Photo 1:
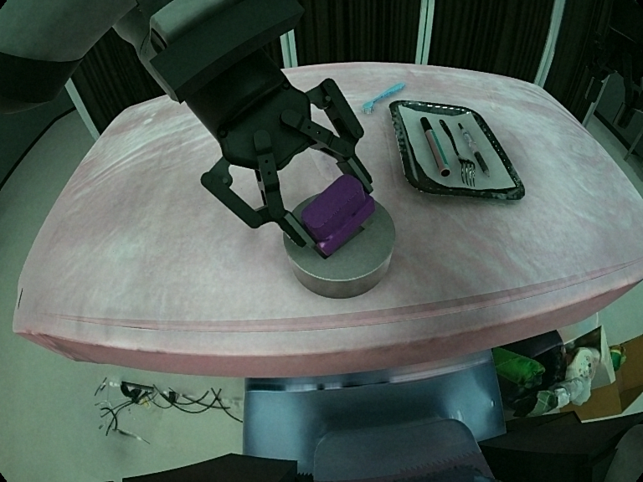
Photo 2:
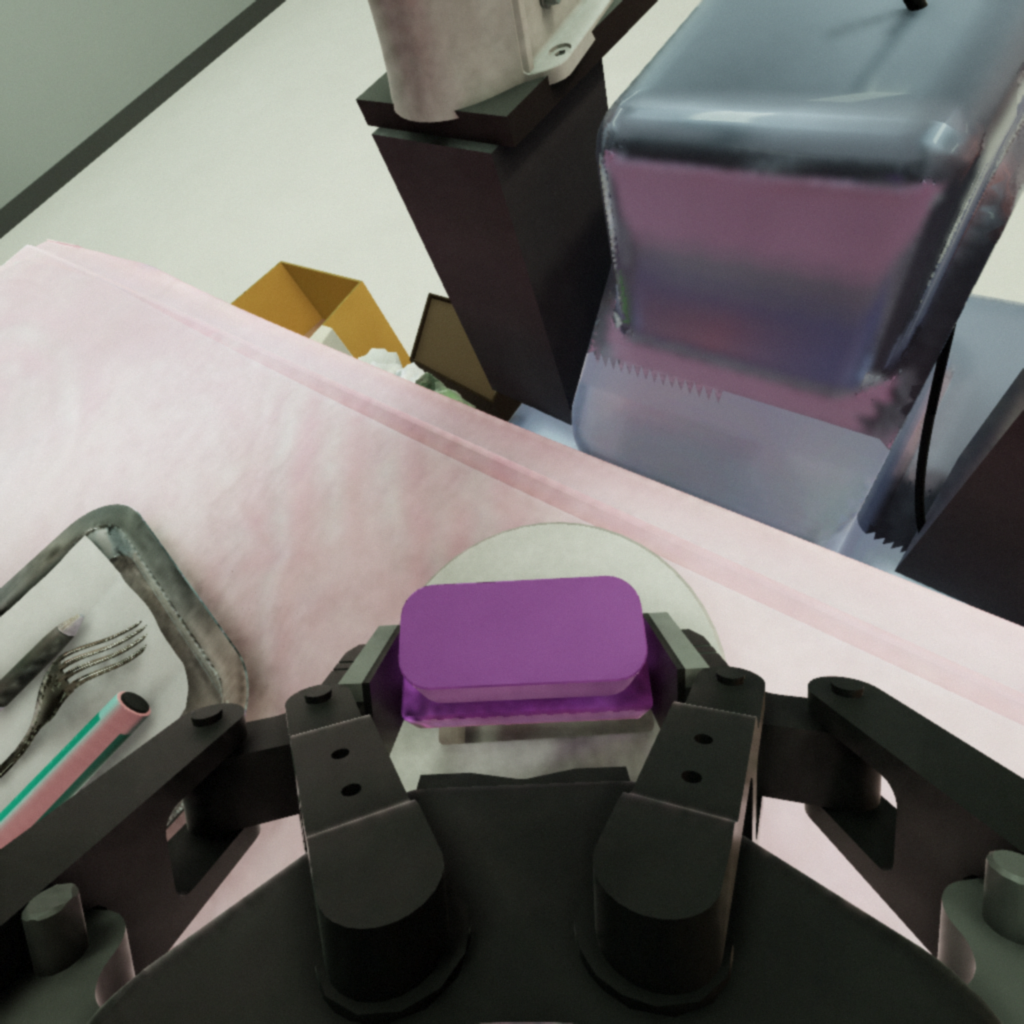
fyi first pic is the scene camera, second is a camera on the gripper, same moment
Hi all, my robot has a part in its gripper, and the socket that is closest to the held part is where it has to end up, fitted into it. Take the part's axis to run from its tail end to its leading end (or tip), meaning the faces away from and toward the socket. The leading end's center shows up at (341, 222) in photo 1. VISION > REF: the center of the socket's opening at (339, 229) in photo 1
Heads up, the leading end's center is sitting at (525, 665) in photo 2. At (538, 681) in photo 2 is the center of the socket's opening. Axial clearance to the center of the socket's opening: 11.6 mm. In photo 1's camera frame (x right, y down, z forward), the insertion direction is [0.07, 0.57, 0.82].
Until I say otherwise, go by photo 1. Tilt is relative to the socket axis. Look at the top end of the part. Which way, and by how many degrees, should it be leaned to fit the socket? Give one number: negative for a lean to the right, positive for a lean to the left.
-11°

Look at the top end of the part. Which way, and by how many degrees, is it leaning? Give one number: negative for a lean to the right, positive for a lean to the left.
+11°

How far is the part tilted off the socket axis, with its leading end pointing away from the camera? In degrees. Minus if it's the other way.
+7

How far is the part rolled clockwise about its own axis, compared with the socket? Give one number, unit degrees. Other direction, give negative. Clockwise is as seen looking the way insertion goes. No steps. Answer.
0

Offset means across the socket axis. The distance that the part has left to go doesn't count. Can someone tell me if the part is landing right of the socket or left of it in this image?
It's landing right of it.

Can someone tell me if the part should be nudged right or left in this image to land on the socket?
It should be nudged left.

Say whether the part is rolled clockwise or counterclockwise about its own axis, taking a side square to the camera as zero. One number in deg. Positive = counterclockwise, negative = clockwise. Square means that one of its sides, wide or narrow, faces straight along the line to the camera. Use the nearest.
+25
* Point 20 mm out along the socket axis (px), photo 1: (338, 216)
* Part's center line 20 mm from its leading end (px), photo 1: (336, 211)
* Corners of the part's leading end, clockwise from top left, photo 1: (306, 236), (352, 192), (376, 209), (327, 256)
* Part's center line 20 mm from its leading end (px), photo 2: (523, 649)
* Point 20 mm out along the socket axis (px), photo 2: (521, 665)
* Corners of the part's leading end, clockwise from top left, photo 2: (419, 618), (628, 607), (643, 718), (414, 728)
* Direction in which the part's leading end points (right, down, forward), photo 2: [0.05, 0.46, 0.89]
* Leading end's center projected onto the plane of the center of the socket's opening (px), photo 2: (535, 674)
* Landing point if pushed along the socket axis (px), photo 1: (341, 230)

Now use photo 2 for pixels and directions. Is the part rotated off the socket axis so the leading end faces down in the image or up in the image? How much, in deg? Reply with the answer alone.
2° up

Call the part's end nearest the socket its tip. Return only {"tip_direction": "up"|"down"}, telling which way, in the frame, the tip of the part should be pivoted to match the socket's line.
{"tip_direction": "down"}
